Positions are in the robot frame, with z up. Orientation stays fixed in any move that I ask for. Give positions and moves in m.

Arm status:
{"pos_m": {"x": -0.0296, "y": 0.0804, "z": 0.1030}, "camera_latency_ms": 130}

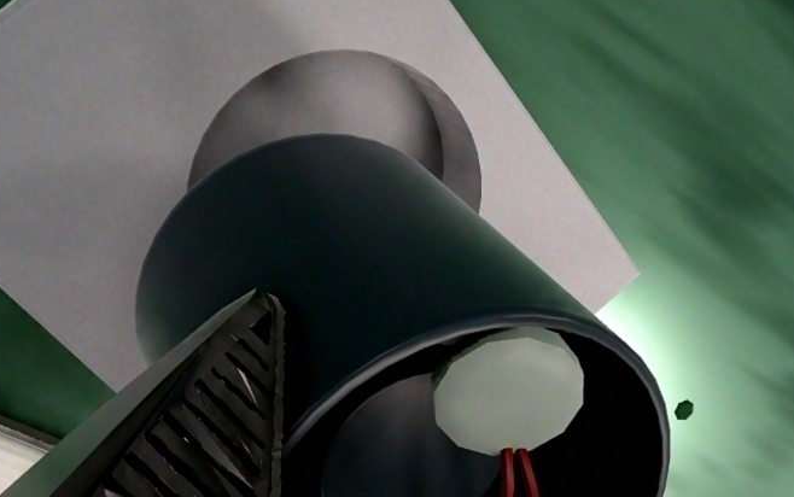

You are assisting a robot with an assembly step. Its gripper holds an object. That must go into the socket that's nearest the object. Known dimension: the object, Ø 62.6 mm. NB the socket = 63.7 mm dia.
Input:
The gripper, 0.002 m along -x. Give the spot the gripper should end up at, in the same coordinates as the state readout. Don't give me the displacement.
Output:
{"x": -0.0316, "y": 0.0804, "z": 0.1030}
